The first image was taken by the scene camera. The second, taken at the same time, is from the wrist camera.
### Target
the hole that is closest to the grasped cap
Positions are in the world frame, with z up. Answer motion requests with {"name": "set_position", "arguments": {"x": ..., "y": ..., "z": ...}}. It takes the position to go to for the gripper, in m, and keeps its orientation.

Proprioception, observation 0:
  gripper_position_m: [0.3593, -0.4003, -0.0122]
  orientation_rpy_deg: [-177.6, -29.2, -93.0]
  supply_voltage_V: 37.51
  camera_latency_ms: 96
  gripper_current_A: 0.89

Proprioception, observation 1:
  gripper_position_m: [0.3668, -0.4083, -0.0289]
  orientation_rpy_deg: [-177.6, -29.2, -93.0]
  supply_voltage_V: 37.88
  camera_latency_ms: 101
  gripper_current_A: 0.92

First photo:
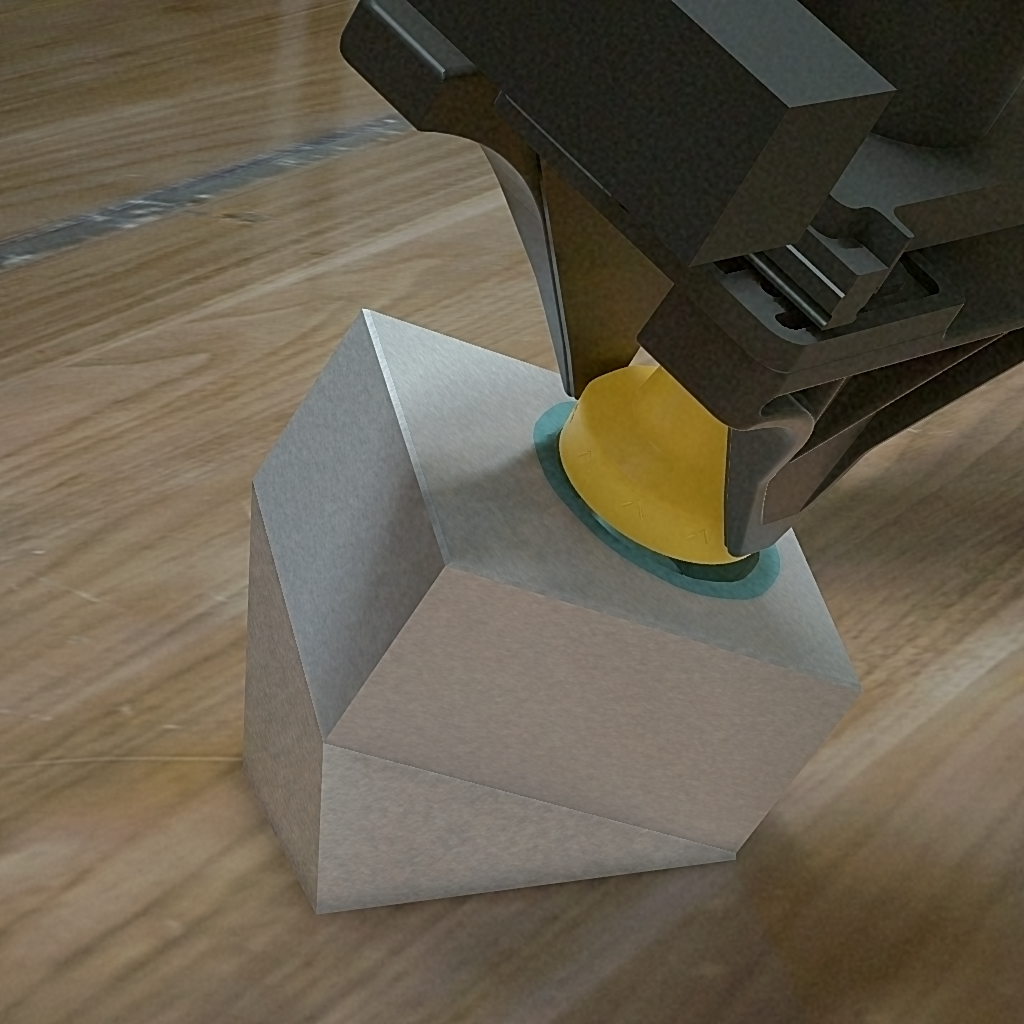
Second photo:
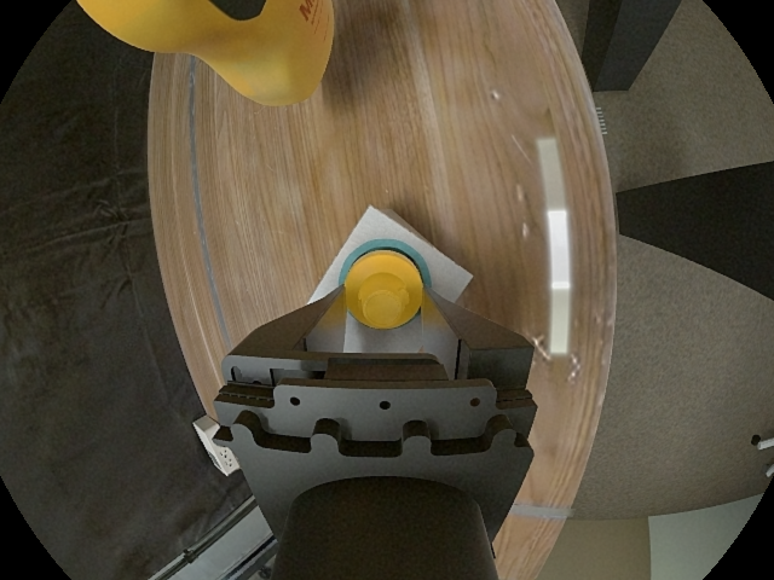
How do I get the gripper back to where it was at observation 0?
{"name": "set_position", "arguments": {"x": 0.3593, "y": -0.4003, "z": -0.0122}}

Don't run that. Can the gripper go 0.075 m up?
{"name": "set_position", "arguments": {"x": 0.3668, "y": -0.4083, "z": 0.0461}}
